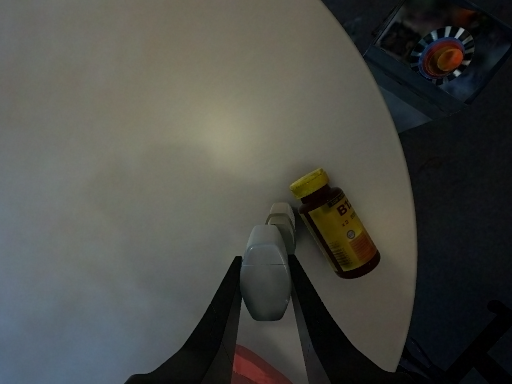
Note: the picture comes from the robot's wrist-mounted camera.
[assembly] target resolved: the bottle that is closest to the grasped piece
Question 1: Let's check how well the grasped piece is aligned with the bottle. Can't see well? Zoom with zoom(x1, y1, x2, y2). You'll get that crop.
zoom(210, 200, 310, 300)
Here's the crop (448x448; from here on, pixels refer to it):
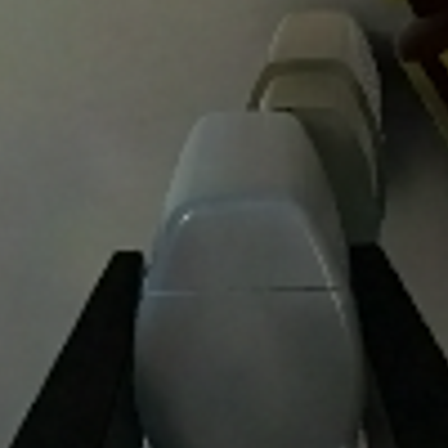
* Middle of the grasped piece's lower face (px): (252, 245)
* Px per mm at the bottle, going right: 6.0
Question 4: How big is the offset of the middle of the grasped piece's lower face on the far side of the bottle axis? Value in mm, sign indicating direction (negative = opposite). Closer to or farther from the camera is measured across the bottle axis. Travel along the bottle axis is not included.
3.9
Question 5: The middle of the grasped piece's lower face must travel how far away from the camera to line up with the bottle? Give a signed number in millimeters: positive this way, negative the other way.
-3.9
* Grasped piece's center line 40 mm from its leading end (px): (249, 356)
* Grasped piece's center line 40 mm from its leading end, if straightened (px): (225, 357)
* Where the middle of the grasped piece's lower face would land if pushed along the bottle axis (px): (254, 235)
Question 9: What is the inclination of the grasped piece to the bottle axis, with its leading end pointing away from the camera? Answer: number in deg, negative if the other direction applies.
1
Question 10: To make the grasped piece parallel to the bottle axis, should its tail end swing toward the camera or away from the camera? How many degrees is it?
Away, 1°
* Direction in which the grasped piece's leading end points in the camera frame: [0.05, -0.10, 0.99]
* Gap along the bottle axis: 4.6 mm
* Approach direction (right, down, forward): [0.13, -0.10, 0.99]
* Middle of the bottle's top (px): (305, 223)
